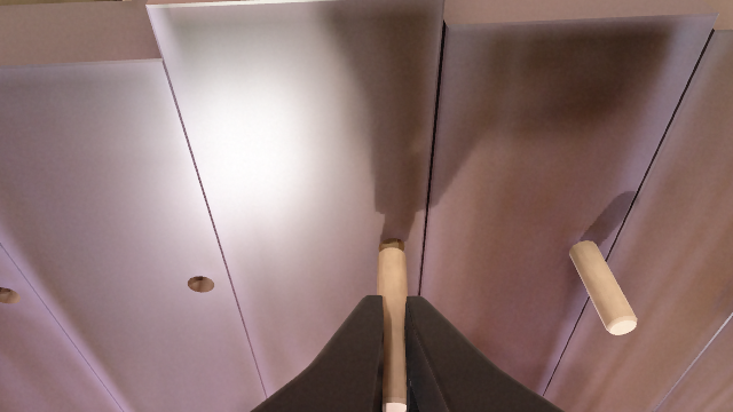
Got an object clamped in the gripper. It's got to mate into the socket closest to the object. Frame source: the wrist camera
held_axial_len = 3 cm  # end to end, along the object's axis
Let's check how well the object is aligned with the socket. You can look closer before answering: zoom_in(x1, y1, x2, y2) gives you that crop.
zoom_in(270, 192, 490, 412)
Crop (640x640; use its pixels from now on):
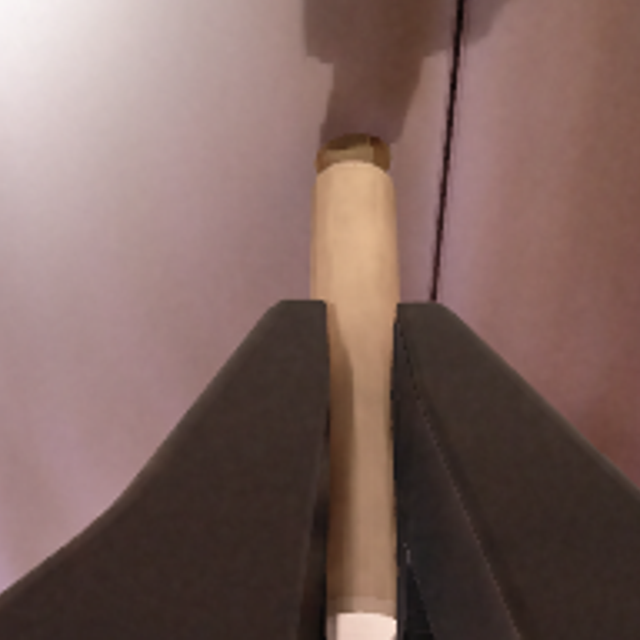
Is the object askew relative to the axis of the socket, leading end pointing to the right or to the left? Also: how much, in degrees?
6° right
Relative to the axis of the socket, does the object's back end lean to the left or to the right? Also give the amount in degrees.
6° left
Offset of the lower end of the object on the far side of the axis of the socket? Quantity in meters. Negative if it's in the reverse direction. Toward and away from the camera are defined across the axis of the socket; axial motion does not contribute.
-0.0006
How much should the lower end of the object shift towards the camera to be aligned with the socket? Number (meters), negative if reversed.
-0.0006
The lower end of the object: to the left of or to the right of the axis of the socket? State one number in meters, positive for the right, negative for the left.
-0.0002
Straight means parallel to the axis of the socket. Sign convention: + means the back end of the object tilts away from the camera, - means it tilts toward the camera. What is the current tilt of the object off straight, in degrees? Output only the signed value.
+5
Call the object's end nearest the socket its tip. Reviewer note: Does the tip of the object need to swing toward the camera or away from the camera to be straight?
The tip needs to swing 5° away from the camera.
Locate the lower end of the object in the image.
[353, 181]
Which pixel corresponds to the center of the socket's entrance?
[353, 160]
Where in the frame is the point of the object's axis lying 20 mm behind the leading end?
[357, 457]
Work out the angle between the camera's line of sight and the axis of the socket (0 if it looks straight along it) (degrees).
48
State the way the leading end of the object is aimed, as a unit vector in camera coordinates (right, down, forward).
[0.02, -0.75, 0.66]
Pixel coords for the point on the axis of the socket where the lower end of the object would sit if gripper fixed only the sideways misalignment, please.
[357, 186]
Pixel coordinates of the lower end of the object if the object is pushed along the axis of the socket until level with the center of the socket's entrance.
[349, 155]
